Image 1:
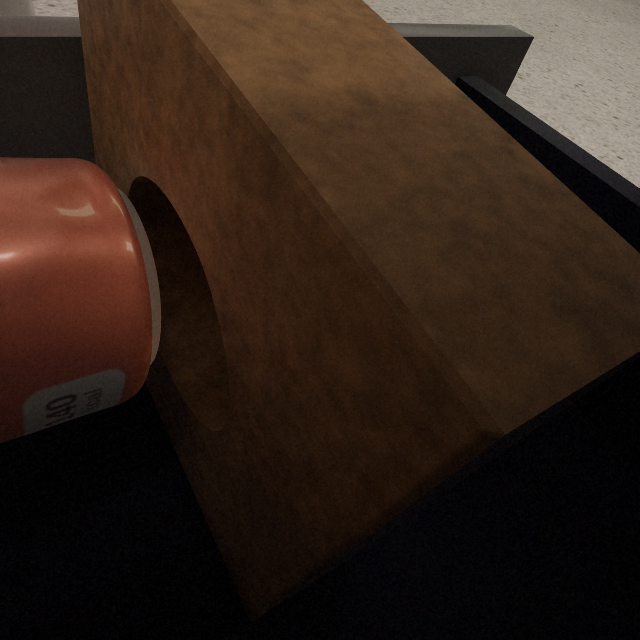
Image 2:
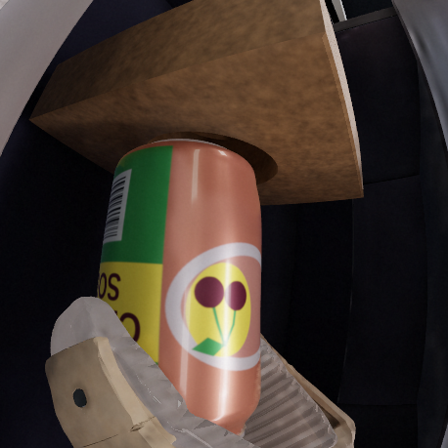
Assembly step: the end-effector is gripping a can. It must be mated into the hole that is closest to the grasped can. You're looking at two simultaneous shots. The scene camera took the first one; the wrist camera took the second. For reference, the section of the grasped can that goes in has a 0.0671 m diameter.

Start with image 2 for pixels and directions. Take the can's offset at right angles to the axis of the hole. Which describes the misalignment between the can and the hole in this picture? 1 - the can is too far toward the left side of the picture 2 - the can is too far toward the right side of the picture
1

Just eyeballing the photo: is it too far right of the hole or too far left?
It's too far left.

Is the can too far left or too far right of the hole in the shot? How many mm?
Left, 11 mm

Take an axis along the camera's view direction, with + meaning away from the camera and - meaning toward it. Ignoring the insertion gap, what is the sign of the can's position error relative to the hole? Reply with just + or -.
-

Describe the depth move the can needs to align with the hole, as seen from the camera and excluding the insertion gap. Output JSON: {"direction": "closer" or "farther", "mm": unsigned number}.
{"direction": "farther", "mm": 11}

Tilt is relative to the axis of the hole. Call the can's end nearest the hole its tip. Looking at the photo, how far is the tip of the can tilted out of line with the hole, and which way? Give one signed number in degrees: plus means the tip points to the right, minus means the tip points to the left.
-7°

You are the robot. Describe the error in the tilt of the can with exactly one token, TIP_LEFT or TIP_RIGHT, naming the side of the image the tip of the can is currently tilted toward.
TIP_LEFT

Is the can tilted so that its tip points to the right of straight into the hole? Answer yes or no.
no

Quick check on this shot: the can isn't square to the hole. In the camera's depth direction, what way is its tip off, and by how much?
Away from the camera, 5°

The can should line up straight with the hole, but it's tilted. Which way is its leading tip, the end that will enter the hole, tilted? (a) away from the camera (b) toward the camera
a

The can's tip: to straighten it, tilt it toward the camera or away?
Toward, by 5°.
